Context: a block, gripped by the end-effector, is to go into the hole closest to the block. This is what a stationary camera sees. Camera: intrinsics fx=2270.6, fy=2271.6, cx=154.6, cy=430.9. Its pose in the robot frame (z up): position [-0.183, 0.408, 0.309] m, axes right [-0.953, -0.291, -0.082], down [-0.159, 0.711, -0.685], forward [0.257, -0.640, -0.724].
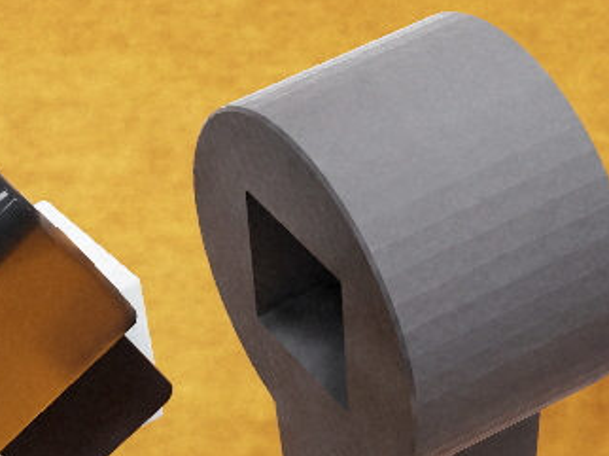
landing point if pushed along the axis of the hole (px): (271, 231)
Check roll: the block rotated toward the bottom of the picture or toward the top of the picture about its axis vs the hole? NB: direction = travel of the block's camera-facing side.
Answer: up
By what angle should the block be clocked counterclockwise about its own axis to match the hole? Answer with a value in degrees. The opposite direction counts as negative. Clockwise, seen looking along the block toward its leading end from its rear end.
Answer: -3.2
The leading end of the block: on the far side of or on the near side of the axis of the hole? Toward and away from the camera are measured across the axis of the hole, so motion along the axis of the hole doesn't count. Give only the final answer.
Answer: near side
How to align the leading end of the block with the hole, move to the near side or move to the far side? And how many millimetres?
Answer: 2 mm to the far side
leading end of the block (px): (104, 306)
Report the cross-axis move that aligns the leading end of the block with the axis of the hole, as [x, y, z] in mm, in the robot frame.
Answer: [-4.5, 4.2, -8.8]
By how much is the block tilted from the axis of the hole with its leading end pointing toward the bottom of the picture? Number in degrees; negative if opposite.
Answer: -3.1
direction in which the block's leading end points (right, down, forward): [0.82, -0.46, 0.34]
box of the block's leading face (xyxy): [44, 197, 165, 415]
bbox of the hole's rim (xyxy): [244, 188, 348, 413]
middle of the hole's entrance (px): (296, 301)
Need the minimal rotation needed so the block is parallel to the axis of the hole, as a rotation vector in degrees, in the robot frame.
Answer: [0, 0, -4]
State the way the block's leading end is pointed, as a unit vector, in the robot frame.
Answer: [-0.63, -0.78, 0.00]
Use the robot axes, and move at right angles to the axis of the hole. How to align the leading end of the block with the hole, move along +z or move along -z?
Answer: -z
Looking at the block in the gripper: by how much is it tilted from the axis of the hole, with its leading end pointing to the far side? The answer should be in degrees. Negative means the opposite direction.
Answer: +2.8
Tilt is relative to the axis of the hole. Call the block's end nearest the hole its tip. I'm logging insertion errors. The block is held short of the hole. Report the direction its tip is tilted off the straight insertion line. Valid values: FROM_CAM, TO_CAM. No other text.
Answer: FROM_CAM
